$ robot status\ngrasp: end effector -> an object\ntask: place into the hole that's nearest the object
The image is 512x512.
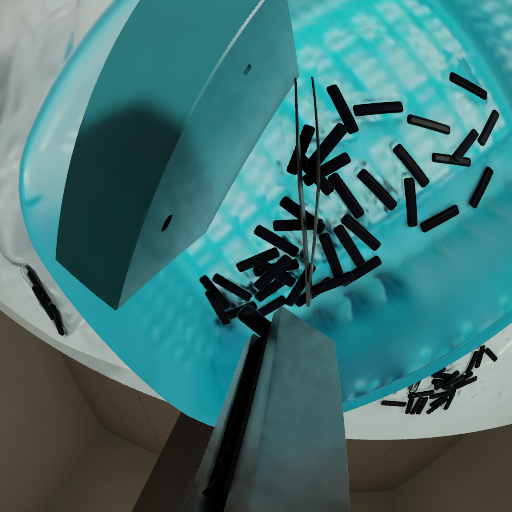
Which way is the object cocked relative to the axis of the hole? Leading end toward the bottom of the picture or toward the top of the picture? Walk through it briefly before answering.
Leading end at (241,309)
10 mm back along its center line: (268,331)
If it were straight, that would be at (270,327)
The difference has a component of 4.5 px toward the bottom of the picture
At about 3.45 px/mm, that's 4.5 / 3.45 = 1.3 mm
Its back end leans asin(1.3 / 10) = 7° that way, so its leading end points toward the top of the picture
Answer: Up
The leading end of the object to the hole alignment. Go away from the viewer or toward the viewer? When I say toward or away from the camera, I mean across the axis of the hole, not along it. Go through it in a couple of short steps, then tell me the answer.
Leading end at (241,309), hole at (166,223)
Gap along the axis ≈ 32.9 mm
Pushed straight in, it lands at (146,247)
Its miss has a component of 4.1 px toward the viewer
Scale that way ≈ 1.04 px/mm
Offset = 4.1 / 1.04 = 3.9 mm
Answer: Away
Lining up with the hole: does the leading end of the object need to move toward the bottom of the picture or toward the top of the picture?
Up
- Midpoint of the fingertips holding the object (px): (289,343)
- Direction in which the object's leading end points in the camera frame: [-0.77, -0.63, 0.04]
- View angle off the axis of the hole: 72°
